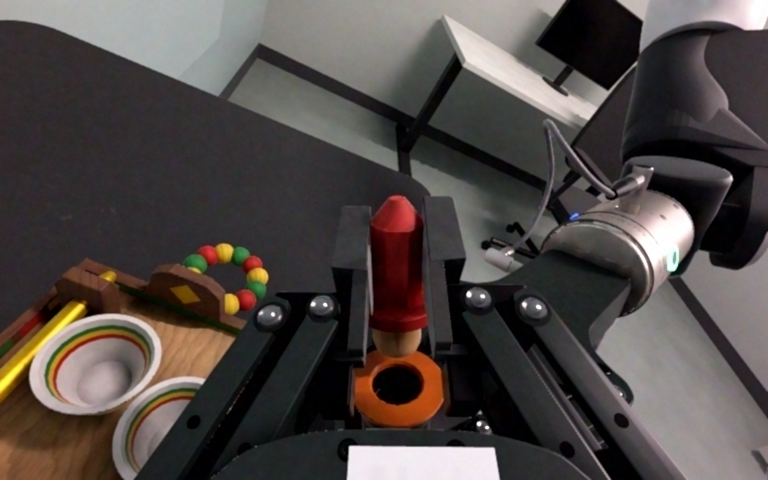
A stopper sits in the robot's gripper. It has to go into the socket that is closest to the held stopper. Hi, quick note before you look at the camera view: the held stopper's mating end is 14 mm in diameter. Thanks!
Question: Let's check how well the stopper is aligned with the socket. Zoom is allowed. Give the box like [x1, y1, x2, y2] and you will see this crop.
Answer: [220, 150, 550, 480]
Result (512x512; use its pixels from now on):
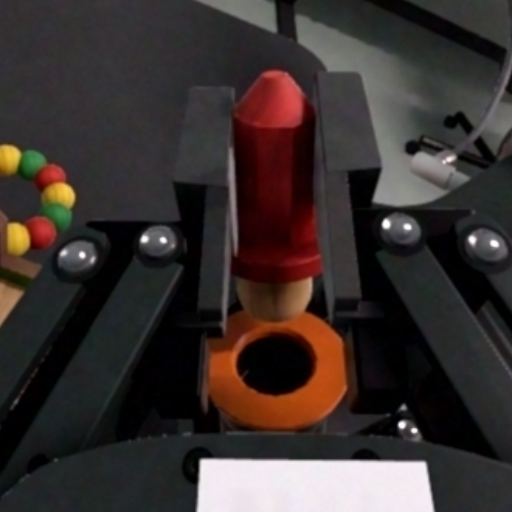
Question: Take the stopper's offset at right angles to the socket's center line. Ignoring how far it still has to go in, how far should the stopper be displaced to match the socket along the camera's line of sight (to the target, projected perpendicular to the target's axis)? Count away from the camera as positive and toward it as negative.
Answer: -7.7 mm
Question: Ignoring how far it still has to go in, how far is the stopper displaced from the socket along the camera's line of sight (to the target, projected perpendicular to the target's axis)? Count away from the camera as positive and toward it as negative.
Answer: +7.7 mm
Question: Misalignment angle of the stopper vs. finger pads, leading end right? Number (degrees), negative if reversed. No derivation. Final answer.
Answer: 0
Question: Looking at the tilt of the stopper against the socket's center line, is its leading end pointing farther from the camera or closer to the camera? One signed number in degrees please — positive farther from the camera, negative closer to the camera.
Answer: -1
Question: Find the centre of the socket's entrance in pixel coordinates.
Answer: [273, 358]
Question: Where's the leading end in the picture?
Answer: [274, 299]
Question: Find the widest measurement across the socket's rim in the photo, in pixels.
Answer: 80
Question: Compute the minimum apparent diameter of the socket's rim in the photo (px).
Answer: 65
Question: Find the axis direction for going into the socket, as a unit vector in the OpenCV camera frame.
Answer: [0.00, 0.89, 0.45]
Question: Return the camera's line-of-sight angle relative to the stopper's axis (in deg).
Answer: 48
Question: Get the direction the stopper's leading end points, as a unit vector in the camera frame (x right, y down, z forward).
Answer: [0.01, 0.90, 0.44]
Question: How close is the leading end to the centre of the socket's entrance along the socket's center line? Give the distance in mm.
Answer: 7.1 mm
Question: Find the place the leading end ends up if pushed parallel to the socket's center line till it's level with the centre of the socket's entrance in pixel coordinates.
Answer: [273, 327]
